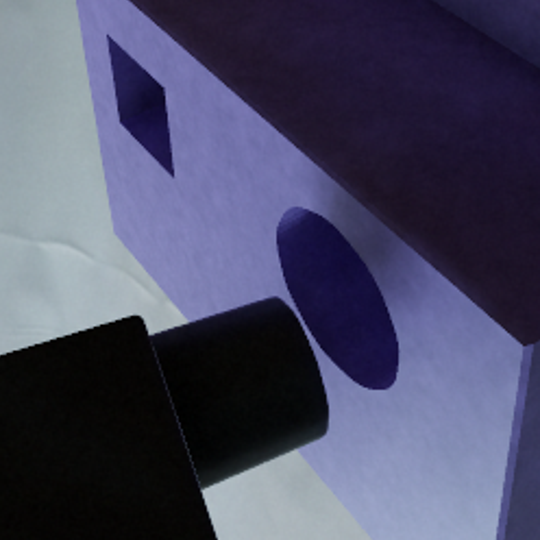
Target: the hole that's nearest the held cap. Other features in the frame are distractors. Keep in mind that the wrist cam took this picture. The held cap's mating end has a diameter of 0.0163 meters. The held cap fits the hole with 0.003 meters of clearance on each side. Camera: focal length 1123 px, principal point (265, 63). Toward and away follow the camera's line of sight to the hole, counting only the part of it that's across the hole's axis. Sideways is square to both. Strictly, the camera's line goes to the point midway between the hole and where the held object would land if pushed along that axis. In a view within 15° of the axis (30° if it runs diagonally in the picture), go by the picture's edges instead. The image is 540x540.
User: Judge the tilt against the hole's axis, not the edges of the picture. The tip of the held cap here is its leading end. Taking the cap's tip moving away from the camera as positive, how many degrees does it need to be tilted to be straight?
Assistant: 8°
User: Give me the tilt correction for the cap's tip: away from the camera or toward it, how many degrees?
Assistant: Away from the camera, 8°
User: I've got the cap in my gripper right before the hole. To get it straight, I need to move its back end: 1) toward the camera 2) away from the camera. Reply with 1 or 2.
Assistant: 1
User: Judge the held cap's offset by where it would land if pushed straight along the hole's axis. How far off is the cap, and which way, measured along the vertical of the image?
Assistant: 4 mm toward the bottom
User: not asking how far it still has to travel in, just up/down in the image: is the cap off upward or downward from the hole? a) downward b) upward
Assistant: a
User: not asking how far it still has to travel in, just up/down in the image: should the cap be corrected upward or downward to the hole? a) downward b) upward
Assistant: b
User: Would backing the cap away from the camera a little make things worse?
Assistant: No
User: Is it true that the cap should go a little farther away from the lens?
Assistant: Yes
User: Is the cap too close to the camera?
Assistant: Yes.
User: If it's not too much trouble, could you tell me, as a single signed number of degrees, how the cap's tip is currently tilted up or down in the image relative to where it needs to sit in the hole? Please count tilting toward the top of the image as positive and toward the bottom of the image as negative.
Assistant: -10°
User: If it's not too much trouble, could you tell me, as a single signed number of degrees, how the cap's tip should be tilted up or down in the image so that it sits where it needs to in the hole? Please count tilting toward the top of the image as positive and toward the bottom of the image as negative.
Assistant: +10°
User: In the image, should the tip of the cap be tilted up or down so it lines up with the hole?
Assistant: up
